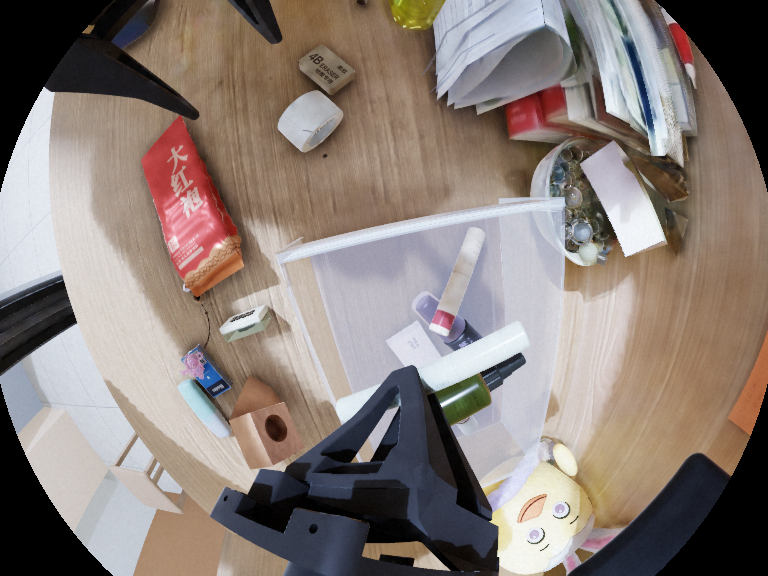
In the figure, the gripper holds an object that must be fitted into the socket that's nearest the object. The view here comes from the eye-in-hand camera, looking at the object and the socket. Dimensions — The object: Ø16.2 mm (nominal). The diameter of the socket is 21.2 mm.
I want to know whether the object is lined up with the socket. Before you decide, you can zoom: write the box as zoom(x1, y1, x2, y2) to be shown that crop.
zoom(220, 330, 400, 510)
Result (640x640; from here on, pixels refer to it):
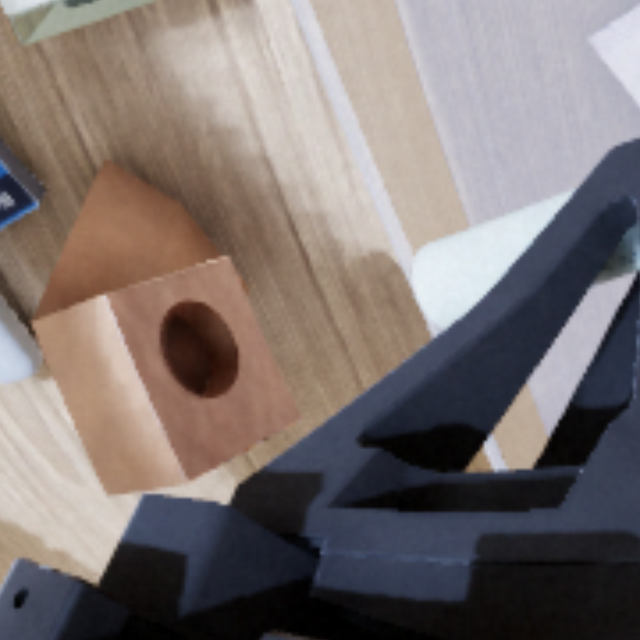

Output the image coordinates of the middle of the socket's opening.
(200, 348)

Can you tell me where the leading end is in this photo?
(442, 288)

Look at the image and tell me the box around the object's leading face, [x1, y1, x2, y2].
[410, 243, 473, 333]

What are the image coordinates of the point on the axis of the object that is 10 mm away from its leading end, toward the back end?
(488, 272)

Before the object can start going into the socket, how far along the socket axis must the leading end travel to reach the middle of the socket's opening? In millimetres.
63 mm

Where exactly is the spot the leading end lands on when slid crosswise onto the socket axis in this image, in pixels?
(433, 267)

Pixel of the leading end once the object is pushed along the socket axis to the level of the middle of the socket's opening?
(208, 366)

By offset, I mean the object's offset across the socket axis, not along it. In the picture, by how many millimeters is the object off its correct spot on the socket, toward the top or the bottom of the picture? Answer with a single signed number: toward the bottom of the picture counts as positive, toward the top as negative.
+4 mm

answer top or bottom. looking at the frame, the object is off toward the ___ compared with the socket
bottom
